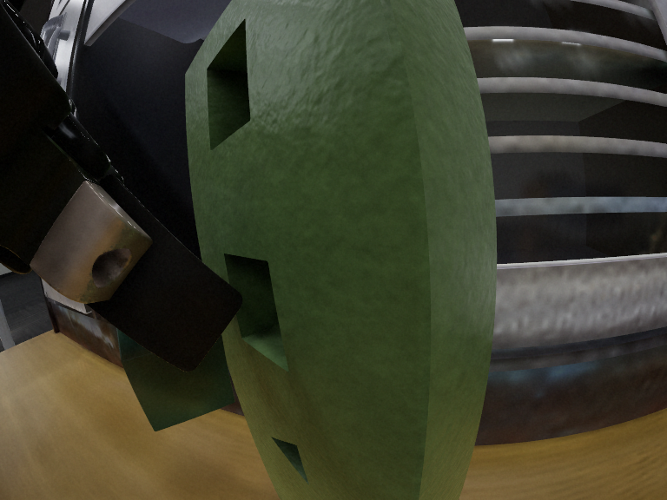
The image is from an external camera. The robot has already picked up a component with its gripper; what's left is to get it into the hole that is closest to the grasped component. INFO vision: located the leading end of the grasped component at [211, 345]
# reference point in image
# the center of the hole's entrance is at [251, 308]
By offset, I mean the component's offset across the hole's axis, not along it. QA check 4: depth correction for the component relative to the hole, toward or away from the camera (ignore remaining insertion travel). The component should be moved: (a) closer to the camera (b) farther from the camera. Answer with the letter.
a
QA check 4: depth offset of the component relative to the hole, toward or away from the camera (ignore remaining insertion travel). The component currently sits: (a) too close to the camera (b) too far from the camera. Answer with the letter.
b
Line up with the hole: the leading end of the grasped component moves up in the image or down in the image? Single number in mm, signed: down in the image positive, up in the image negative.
-6
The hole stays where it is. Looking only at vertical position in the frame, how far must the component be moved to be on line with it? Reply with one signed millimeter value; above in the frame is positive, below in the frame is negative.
+6 mm
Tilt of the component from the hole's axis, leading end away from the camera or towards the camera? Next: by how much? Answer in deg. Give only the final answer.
0°
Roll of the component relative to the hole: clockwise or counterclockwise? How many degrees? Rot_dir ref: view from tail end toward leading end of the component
clockwise, 13°
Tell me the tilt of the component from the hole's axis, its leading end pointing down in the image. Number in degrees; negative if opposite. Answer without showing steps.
1
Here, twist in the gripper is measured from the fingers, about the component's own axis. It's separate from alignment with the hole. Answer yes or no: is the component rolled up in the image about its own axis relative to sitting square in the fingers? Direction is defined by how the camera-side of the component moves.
no
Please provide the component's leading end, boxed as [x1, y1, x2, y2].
[192, 290, 235, 402]
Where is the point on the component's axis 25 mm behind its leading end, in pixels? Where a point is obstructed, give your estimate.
[131, 370]
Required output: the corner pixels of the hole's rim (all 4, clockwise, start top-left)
[223, 253], [267, 261], [289, 372], [241, 338]
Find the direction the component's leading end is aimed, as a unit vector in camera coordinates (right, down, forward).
[0.75, -0.17, 0.64]
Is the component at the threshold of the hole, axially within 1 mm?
no
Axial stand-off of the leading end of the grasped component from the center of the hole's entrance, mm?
11 mm
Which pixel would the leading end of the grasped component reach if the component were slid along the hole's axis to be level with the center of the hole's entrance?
[244, 334]
